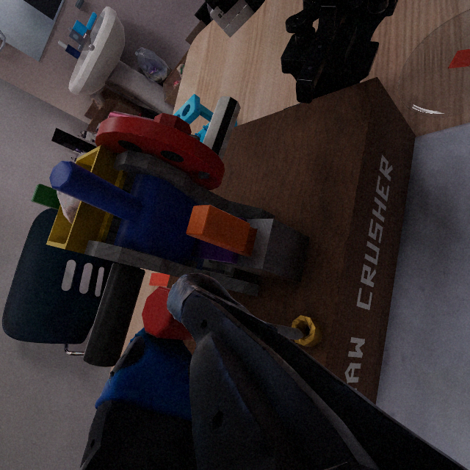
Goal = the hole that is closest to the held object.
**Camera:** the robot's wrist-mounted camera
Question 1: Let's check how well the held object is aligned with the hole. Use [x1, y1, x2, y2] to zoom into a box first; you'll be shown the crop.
[230, 260, 330, 360]
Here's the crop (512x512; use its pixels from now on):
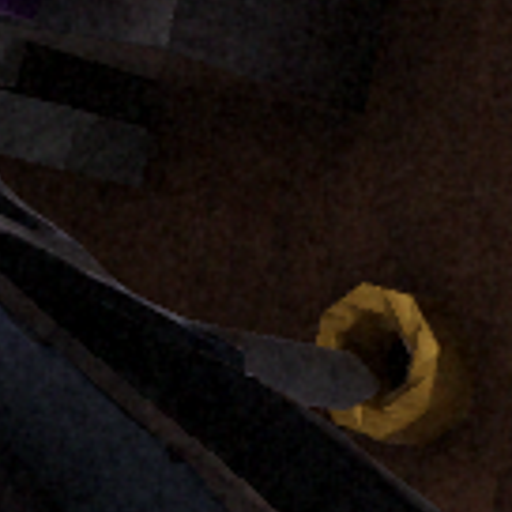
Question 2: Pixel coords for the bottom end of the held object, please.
[371, 385]
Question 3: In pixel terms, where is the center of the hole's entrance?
[372, 359]
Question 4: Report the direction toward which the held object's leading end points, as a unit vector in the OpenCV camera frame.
[0.61, 0.31, 0.73]
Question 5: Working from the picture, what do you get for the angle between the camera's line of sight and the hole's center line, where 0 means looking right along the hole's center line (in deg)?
34°
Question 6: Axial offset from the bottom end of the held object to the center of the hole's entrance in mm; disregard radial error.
2.6 mm
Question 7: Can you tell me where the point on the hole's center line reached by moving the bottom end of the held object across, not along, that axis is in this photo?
[359, 357]
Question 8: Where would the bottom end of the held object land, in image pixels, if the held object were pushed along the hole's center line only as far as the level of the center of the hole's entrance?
[384, 386]
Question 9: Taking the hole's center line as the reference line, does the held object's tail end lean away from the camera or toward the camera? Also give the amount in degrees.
Toward, 7°
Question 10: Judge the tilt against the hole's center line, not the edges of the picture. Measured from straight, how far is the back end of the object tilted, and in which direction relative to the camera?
7°, toward the camera
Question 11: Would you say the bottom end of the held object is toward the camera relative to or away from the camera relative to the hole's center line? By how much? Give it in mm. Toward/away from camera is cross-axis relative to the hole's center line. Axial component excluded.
Toward, 1.8 mm
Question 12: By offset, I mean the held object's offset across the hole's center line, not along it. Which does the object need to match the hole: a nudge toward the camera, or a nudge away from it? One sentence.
It needs a nudge away from the camera.
